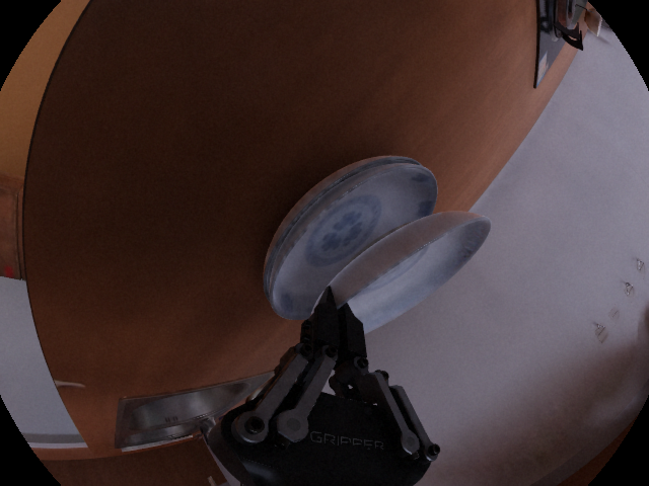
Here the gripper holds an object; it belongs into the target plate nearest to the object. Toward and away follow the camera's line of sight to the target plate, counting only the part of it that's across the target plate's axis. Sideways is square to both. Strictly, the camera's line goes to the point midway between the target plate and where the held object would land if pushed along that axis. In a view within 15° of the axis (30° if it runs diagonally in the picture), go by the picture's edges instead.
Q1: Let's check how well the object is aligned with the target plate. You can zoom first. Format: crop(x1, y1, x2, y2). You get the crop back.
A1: crop(210, 90, 540, 420)
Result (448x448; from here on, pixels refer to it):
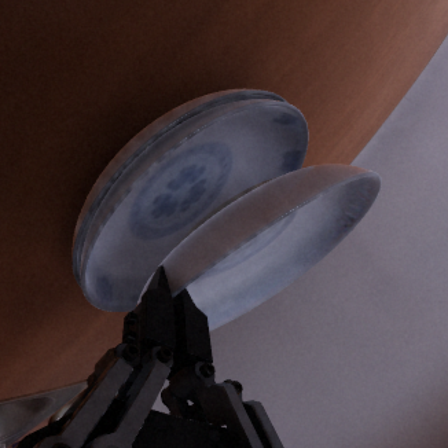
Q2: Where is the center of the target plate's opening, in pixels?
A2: (211, 225)
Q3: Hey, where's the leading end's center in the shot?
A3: (238, 234)
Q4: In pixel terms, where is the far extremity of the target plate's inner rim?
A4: (237, 252)
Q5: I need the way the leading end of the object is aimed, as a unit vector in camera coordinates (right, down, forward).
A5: [-0.43, -0.75, 0.51]
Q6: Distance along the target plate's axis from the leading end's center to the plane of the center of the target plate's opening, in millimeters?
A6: 14.7 mm
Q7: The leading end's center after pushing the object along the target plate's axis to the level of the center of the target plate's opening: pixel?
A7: (226, 220)
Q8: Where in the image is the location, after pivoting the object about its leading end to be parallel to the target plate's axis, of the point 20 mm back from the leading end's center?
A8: (256, 253)
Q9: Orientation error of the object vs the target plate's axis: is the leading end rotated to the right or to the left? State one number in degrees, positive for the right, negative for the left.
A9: 8
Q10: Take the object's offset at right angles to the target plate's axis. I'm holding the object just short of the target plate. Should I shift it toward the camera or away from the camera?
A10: I should shift it toward the camera.
